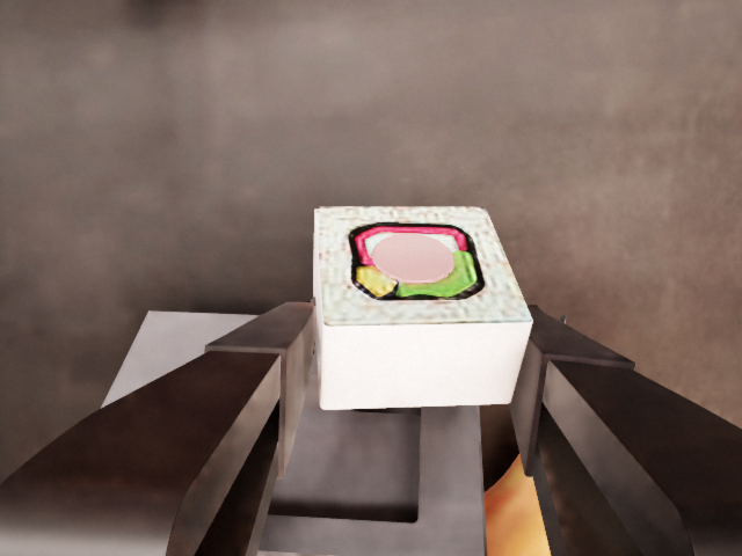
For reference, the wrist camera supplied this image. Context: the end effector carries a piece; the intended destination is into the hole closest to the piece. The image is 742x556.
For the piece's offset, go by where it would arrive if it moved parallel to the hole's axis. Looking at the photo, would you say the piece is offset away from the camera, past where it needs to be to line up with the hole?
Yes
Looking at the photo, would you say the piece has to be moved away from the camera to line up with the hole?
No
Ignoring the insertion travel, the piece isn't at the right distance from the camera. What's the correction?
Bring it closer to the camera.
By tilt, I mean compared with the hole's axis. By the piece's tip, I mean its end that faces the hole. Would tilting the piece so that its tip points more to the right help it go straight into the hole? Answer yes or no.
yes
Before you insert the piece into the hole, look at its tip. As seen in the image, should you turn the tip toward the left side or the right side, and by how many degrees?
The right side, 5 degrees
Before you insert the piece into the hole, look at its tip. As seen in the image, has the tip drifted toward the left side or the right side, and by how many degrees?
The left side, 5 degrees
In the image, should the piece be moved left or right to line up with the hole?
Left
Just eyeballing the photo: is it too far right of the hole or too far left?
It's too far right.
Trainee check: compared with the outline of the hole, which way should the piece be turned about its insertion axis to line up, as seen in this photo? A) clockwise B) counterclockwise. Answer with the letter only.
A
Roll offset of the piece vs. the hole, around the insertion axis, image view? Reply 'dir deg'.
ccw 10
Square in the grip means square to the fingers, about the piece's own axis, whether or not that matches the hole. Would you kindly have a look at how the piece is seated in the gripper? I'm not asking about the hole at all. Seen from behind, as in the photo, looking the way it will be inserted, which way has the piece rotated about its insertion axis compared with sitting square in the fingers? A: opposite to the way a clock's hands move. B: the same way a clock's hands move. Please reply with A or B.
A
